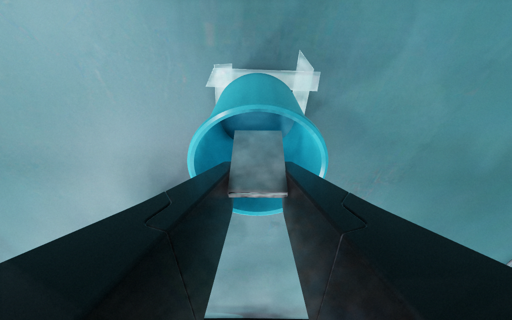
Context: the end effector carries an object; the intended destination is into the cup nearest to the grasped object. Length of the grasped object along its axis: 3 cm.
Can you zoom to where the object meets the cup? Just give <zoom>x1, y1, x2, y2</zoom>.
<zoom>80, 0, 390, 310</zoom>
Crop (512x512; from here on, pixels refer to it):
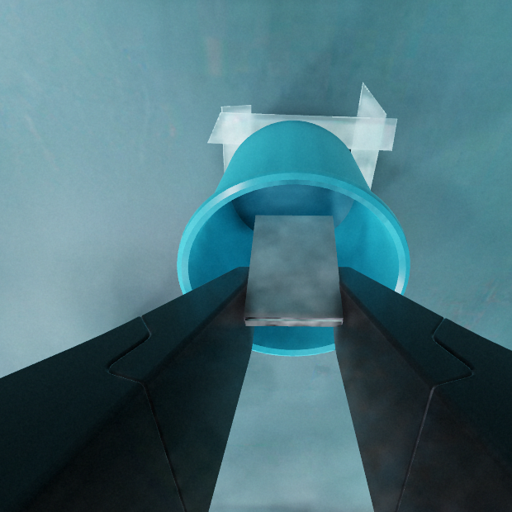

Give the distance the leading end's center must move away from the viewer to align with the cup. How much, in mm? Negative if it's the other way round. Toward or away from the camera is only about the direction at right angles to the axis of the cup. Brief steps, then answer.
Leading end at [293, 254], cup at [293, 282]
Gap along the axis ≈ 3.9 mm
Pushed straight in, it lands at [293, 245]
Its miss has a component of 36.8 px toward the viewer
Scale that way ≈ 2.8 px/mm
Offset = 36.8 / 2.8 = 13.1 mm
So: +13.1

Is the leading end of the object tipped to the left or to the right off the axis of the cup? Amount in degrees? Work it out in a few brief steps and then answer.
Leading end at [293, 254]
30 mm back along its center line: [293, 355]
If it were straight, that would be at [294, 339]
The difference has a component of 1.9 px to the left
At about 4.83 px/mm, that's 1.9 / 4.83 = 0.4 mm
Its tail end leans asin(0.4 / 30) = 1° that way, so its leading end points to the right
So: Right, 1°

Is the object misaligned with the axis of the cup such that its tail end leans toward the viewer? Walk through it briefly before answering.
If it were straight, the object would be seen about 35° from end-on
It's seen about 45° from end-on
Its tail end leans 45 - 35 = 10° away from the viewer, so its leading end points toward the viewer
So: No

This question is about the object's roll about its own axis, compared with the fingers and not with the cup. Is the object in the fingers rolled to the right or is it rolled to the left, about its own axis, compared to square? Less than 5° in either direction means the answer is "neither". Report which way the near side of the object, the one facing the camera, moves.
neither

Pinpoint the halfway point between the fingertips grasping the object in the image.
[300, 279]

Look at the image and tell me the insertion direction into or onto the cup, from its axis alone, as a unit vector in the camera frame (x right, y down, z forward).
[0.00, -0.60, 0.80]

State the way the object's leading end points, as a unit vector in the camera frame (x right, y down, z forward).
[0.01, -0.73, 0.68]
